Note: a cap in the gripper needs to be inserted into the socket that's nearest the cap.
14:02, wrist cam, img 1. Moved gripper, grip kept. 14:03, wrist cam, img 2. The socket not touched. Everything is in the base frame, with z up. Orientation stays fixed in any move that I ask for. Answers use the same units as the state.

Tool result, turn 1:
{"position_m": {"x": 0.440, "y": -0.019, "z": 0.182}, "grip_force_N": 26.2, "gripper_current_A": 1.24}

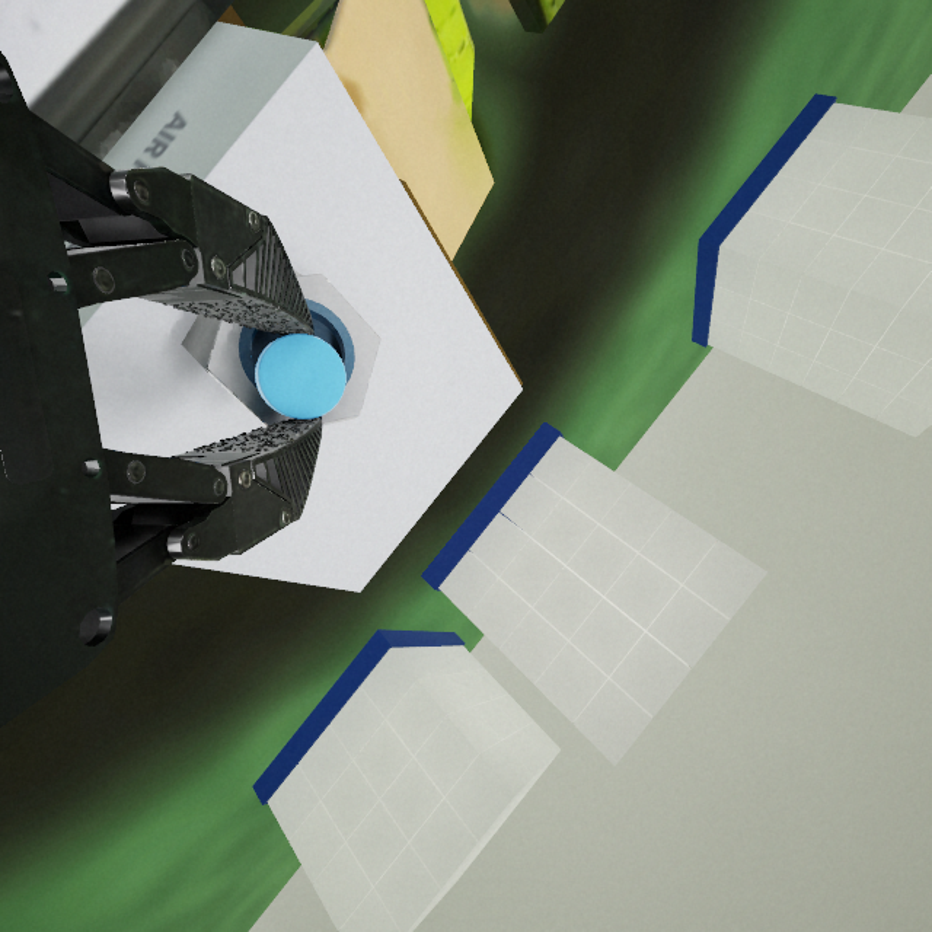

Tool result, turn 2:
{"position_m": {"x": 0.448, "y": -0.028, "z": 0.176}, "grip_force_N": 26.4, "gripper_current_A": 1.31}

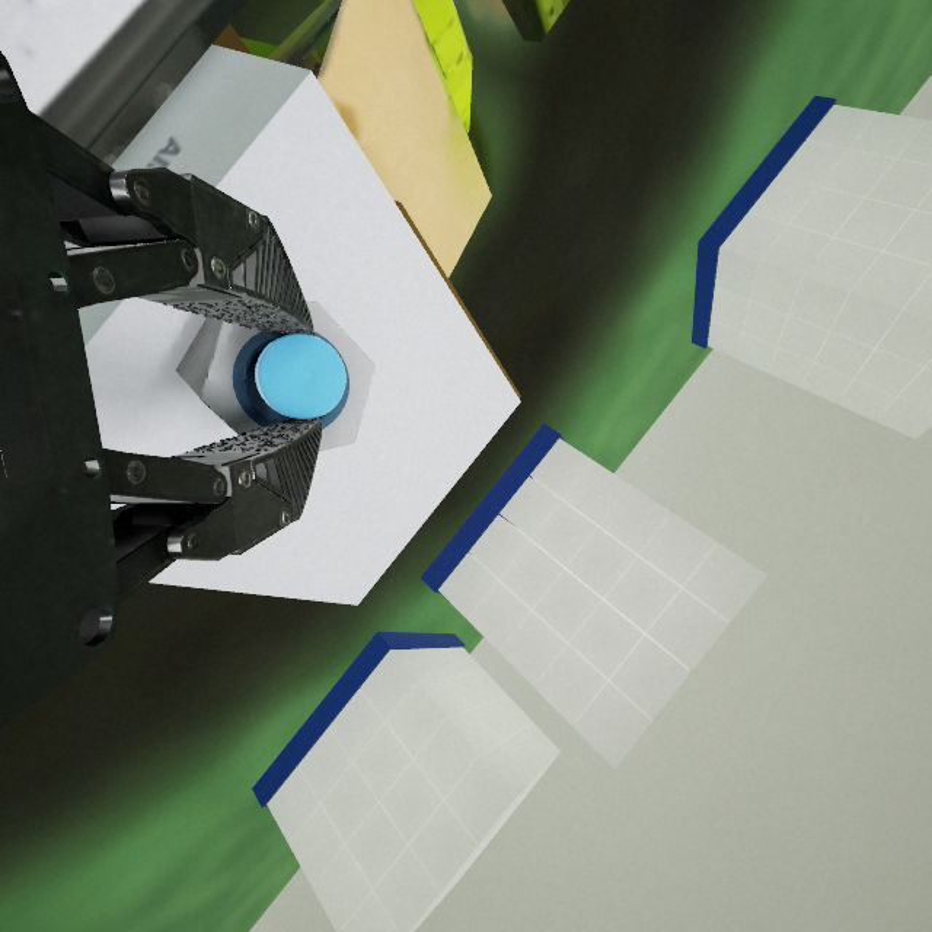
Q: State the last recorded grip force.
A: 26.4 N
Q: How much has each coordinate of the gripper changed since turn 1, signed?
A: {"x": 0.008, "y": -0.009, "z": -0.006}
